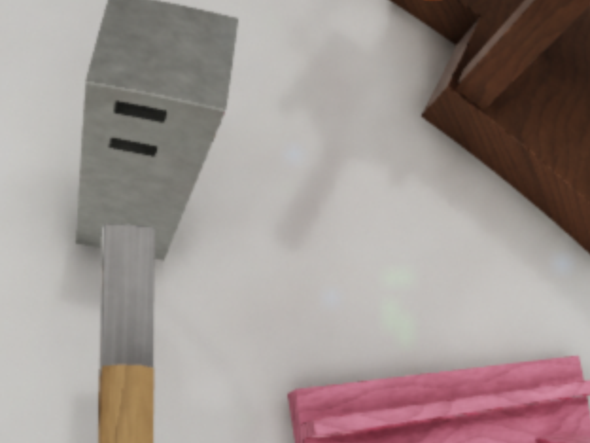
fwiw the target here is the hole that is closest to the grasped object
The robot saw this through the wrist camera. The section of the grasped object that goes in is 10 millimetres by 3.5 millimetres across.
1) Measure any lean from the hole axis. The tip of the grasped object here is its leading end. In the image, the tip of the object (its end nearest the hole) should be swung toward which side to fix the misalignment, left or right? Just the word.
right
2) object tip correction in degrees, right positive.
10
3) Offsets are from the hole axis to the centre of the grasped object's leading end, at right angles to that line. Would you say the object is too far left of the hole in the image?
No
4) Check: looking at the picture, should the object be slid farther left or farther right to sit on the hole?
Farther left
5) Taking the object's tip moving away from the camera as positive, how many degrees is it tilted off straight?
-6°
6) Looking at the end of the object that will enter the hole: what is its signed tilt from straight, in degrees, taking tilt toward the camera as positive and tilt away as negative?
6°
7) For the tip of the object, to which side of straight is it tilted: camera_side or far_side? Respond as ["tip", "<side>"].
["tip", "camera_side"]
